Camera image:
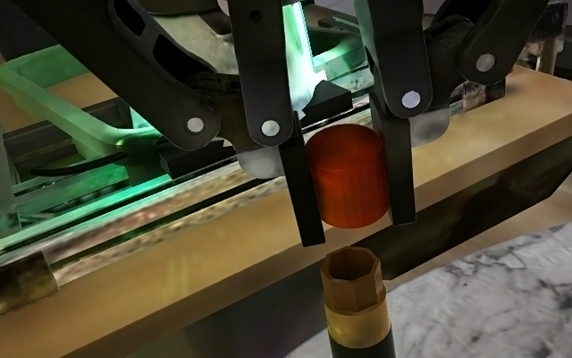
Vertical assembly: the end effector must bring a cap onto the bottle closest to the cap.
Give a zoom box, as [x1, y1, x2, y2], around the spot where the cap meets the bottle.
[220, 128, 450, 358]
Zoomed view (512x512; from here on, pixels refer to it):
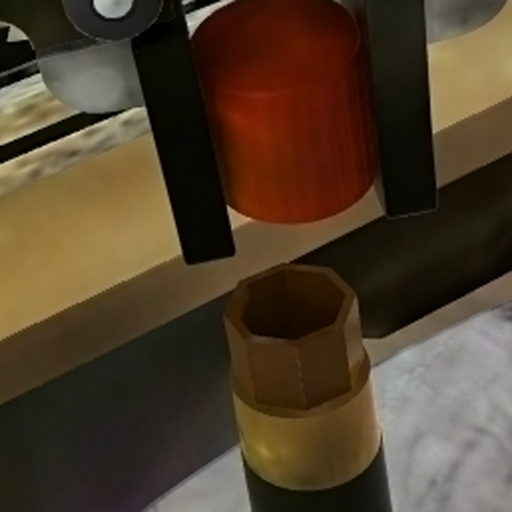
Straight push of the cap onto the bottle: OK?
No. Swing the cap's back end 10° away from the camera, pivoting on its leading end. Move the cap 3.4 mm left and 6.3 mm towards the camera. Then slide it straight on.
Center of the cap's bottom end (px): [292, 165]
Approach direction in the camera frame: [0.18, 0.85, 0.49]
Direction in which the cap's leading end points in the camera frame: [0.17, 0.75, 0.64]
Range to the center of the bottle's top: 17.7 cm
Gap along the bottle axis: 18.6 mm
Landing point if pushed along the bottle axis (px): [308, 272]
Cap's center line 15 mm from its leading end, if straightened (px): [279, 70]
